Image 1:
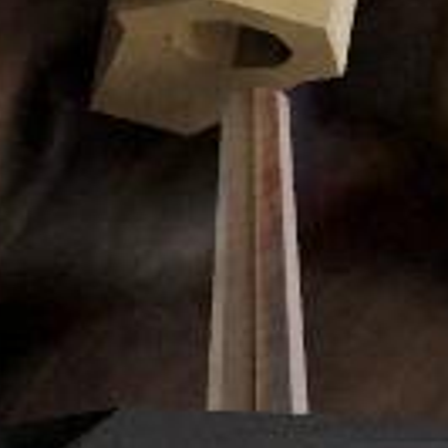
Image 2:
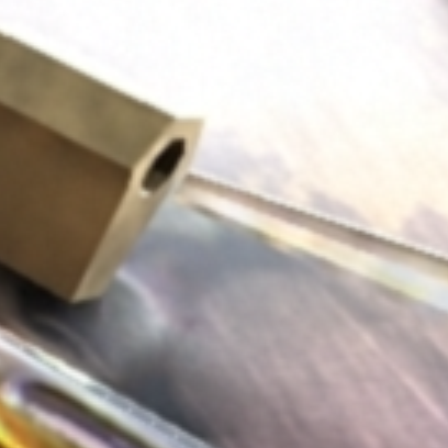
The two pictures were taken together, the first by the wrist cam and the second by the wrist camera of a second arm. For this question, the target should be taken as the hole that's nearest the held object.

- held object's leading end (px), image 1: (255, 98)
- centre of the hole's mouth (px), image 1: (229, 45)
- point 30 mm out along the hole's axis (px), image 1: (173, 360)
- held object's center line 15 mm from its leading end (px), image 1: (255, 254)
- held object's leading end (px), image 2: (182, 185)
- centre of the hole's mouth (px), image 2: (162, 167)
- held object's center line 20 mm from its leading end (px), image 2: (287, 227)
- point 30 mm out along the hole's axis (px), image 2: (308, 241)
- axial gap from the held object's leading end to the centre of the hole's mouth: 3.4 mm
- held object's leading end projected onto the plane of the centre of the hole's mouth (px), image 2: (166, 177)
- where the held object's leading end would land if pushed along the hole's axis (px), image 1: (261, 63)

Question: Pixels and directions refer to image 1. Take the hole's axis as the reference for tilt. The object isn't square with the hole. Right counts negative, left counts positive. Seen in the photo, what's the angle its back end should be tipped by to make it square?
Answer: 10°

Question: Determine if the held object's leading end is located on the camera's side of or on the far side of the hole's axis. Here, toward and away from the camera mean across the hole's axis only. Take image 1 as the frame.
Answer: far side

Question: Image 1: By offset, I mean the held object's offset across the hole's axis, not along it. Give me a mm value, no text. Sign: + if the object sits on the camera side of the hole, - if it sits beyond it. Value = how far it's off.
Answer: -3.4
